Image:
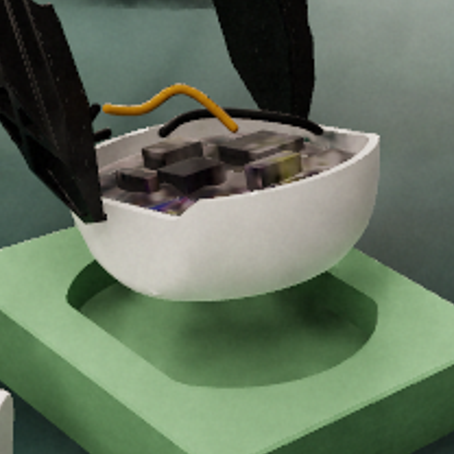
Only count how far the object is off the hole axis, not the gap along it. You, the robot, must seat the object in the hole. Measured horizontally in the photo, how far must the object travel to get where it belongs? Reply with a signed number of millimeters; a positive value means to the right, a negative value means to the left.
-2.5 mm
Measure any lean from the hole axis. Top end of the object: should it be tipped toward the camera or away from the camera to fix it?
toward
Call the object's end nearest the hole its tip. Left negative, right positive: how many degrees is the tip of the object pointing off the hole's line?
11°
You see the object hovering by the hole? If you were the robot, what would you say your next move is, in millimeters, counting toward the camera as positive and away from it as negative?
+3.9 mm
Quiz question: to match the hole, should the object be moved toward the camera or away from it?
Toward it
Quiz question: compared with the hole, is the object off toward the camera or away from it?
Away from it
